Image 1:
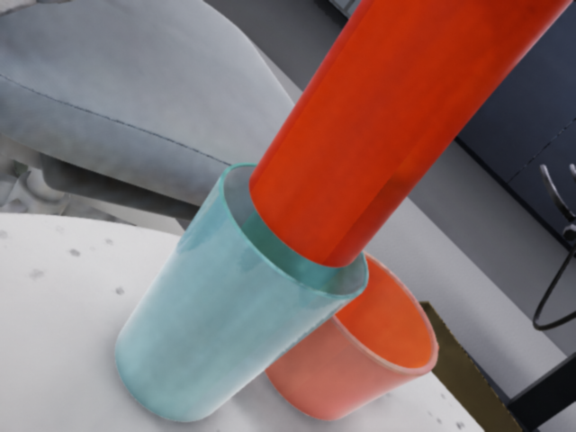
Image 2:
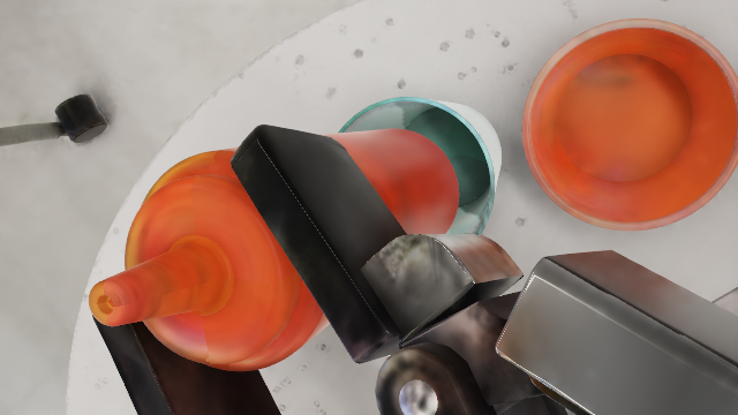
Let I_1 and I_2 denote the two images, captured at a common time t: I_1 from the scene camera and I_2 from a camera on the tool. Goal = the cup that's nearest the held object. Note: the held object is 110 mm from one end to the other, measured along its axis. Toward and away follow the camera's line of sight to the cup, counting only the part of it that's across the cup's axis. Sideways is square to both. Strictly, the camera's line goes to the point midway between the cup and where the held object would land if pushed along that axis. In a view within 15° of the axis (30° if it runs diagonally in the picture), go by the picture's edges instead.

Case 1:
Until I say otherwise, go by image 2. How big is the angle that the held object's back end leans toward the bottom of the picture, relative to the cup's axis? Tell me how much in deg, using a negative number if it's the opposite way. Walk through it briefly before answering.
Leading end at (396, 192)
50 mm back along its center line: (333, 235)
If it were straight, that would be at (333, 232)
The difference has a component of 3.2 px toward the bottom of the picture
At about 4.89 px/mm, that's 3.2 / 4.89 = 0.7 mm
Its back end leans asin(0.7 / 50) = 1° that way, so its leading end points toward the top of the picture
So: 1
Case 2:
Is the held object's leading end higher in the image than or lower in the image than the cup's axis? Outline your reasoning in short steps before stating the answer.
Leading end at (396, 192), cup at (405, 187)
Gap along the axis ≈ 3.2 mm
Pushed straight in, it lands at (399, 190)
Its miss has a component of 3.6 px toward the bottom of the picture
Scale that way ≈ 3.67 px/mm
Offset = 3.6 / 3.67 = 1.0 mm
So: lower
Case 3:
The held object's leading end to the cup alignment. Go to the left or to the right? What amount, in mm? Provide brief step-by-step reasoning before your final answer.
Leading end at (396, 192), cup at (405, 187)
Gap along the axis ≈ 3.2 mm
Pushed straight in, it lands at (399, 190)
Its miss has a component of 5.5 px to the left
Scale that way ≈ 3.61 px/mm
Offset = 5.5 / 3.61 = 1.5 mm
So: 1.5 mm right
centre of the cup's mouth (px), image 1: (298, 225)
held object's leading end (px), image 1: (301, 218)
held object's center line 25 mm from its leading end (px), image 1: (364, 146)
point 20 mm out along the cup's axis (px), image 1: (346, 171)
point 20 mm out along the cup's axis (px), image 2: (385, 199)
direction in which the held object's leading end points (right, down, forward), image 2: [0.29, -0.19, 0.94]
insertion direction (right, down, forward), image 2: [0.29, -0.18, 0.94]
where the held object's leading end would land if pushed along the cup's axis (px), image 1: (294, 226)
